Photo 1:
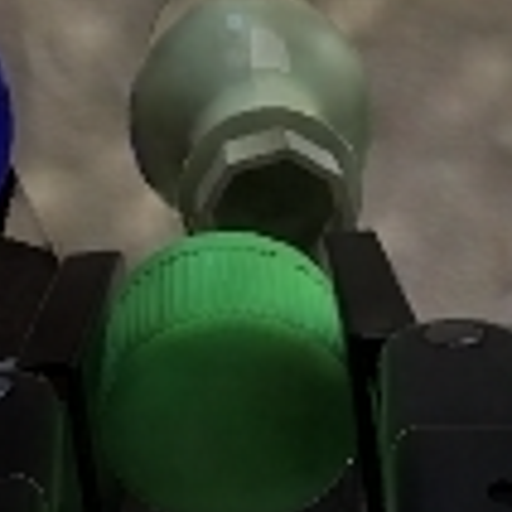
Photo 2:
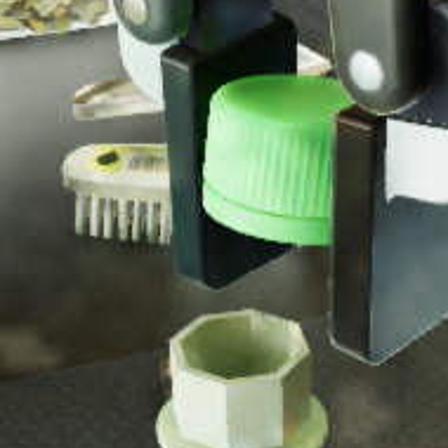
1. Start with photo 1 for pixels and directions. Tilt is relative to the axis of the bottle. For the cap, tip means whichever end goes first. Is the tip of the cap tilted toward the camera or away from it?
toward
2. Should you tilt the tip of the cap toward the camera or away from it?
away
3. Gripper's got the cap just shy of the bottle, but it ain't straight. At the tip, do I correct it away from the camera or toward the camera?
Away
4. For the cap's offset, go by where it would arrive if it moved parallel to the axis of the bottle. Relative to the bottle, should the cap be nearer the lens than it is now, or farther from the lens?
Nearer
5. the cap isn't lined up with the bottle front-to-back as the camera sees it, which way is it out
back, away from the camera
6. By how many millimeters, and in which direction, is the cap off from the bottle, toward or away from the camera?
4.3 mm away from the camera
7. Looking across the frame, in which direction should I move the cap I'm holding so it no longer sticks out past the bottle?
To the right.
